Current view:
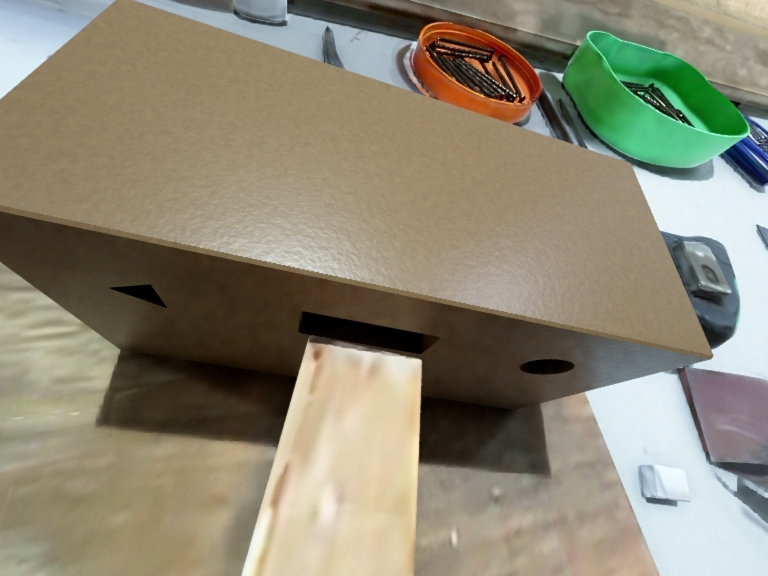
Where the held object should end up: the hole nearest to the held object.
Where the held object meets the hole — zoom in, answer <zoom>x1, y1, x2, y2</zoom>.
<zoom>220, 226, 570, 576</zoom>
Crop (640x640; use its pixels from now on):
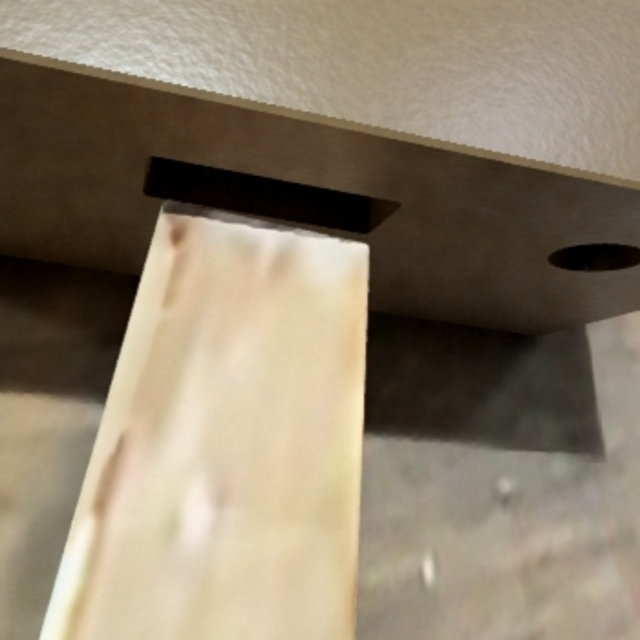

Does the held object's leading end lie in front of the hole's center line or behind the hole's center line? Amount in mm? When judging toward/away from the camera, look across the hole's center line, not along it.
in front, 0.5 mm

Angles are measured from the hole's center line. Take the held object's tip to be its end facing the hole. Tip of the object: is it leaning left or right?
Right.

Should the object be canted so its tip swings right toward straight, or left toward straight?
Left

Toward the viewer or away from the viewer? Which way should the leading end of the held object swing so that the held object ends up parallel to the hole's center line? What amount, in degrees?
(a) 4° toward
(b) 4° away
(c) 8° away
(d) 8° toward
d

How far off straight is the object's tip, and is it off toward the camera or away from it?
8°, away from the camera

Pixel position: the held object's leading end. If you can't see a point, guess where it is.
(264, 232)

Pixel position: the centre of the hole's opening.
(269, 199)

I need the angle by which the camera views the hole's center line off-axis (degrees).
68°

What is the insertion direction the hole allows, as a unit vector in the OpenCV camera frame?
[0.09, -0.86, 0.50]

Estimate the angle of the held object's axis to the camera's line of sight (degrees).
63°

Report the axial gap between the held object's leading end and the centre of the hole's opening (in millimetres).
3.8 mm

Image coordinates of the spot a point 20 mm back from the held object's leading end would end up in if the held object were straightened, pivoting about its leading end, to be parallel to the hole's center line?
(235, 466)

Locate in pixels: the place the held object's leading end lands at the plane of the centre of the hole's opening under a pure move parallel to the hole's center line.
(268, 197)

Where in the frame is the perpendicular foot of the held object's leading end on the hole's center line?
(264, 234)
